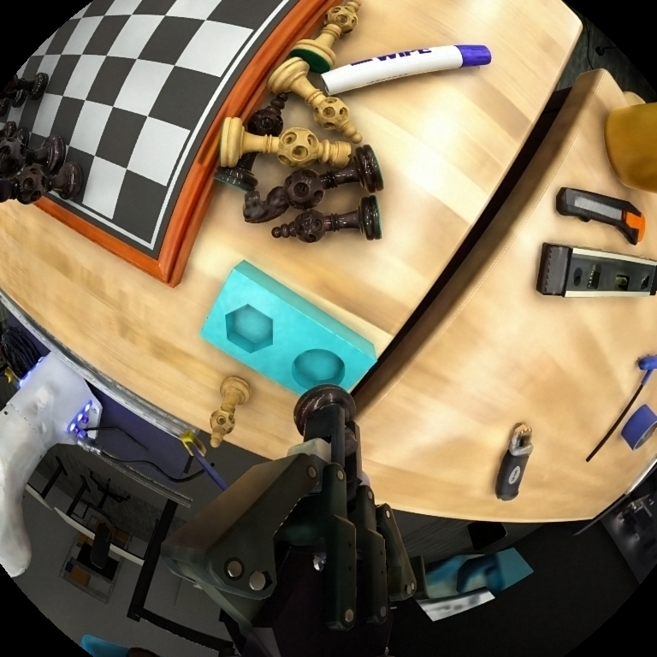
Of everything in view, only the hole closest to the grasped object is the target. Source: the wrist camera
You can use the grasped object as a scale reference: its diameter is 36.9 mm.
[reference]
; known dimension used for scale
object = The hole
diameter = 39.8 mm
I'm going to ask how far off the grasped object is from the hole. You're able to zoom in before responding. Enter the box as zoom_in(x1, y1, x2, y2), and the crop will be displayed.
zoom_in(220, 290, 430, 500)
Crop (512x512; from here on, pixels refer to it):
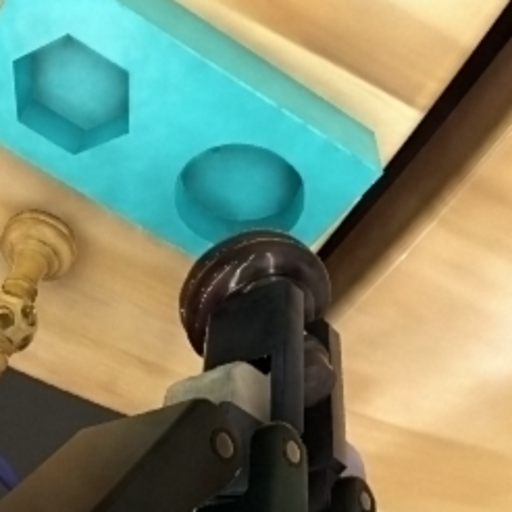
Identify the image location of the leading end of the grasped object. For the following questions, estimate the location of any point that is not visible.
(248, 291)
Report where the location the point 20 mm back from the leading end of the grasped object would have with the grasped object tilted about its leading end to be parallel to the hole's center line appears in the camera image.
(244, 352)
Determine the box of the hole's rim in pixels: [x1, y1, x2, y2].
[174, 143, 304, 249]
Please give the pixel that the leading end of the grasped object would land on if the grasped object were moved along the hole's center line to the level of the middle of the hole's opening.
(254, 191)
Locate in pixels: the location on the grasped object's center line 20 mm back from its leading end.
(278, 337)
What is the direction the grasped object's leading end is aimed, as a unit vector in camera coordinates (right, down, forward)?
[-0.36, -0.27, 0.89]
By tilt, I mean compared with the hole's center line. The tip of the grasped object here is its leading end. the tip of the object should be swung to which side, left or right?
right
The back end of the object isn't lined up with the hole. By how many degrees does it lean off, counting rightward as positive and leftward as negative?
+21.2°
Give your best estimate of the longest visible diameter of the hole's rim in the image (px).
131
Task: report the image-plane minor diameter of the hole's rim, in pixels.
105
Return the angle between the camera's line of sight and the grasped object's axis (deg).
38.2
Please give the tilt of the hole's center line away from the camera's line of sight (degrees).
36.8
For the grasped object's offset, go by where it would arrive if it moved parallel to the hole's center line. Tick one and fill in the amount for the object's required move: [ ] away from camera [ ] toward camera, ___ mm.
Away from camera, 3 mm
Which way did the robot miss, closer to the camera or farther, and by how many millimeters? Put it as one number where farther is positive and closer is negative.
-3 mm
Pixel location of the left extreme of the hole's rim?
(173, 193)
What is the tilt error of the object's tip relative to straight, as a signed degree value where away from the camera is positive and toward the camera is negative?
+12.5°
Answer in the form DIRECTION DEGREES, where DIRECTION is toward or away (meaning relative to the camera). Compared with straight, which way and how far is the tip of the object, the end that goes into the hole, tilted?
away 12.5
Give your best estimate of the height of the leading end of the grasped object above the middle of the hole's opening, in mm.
43
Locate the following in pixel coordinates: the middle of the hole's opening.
(239, 199)
